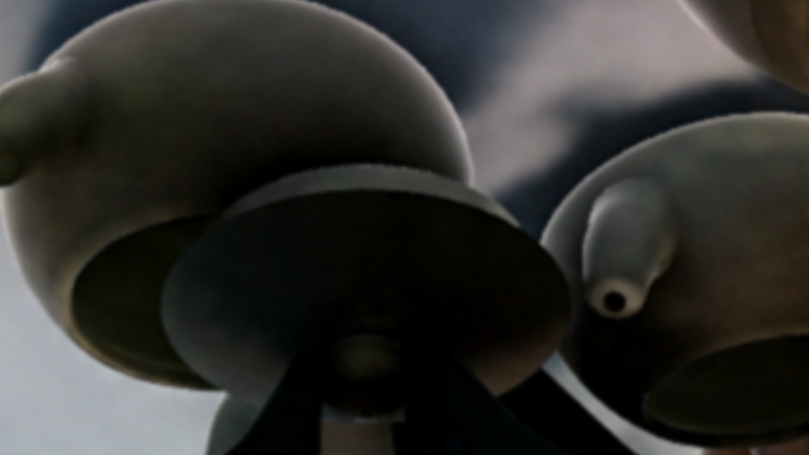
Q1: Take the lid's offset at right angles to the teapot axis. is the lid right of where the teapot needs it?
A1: yes

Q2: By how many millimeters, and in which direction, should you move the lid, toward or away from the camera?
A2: 15.3 mm away from the camera

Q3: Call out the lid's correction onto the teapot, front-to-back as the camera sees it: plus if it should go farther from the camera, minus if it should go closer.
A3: +15.3 mm

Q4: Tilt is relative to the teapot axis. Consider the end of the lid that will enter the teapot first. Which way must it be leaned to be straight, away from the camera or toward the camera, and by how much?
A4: Toward the camera, 4°

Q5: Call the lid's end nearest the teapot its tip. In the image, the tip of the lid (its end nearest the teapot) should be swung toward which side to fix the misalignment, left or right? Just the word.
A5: left

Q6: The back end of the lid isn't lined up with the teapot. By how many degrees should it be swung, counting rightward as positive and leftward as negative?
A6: +3°

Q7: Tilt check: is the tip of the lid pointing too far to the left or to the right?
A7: right
